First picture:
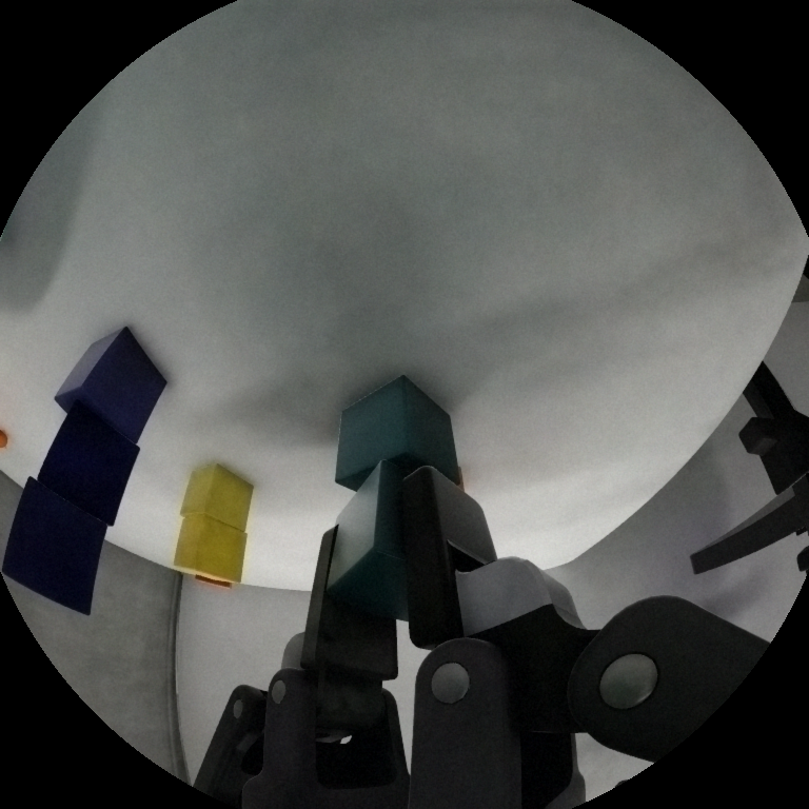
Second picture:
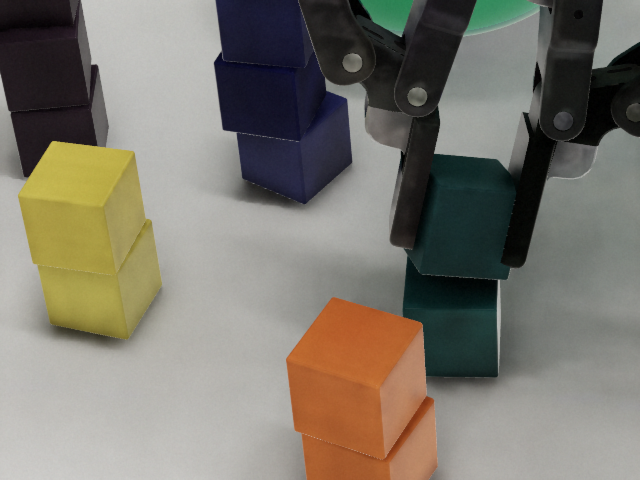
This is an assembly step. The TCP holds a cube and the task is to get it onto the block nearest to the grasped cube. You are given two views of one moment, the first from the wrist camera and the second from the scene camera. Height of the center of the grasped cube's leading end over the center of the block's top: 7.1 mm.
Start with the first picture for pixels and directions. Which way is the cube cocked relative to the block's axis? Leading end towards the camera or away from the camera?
Away
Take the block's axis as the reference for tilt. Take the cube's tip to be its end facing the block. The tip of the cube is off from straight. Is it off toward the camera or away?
away
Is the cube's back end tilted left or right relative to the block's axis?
Left
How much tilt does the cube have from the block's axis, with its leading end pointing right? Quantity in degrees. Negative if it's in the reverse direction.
2
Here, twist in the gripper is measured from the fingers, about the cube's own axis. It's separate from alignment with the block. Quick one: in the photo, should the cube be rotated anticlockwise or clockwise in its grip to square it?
It should be rotated clockwise in its grip.
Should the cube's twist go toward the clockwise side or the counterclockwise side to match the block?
clockwise
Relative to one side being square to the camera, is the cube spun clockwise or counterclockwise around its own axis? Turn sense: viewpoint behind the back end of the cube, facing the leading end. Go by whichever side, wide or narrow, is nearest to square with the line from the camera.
Clockwise
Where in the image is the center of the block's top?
(399, 485)
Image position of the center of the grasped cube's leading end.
(399, 509)
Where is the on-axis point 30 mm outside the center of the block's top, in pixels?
(403, 595)
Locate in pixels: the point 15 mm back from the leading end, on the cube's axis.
(399, 555)
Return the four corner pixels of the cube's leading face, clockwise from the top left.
(382, 456), (467, 498), (412, 548), (335, 516)
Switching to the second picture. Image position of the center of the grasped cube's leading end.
(450, 258)
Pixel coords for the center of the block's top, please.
(451, 278)
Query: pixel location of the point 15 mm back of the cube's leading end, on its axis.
(461, 208)
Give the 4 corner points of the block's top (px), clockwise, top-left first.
(407, 248), (499, 248), (497, 310), (401, 309)
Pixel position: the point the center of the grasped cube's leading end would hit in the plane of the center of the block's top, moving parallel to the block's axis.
(451, 278)
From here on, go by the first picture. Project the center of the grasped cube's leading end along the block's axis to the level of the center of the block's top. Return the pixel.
(398, 485)
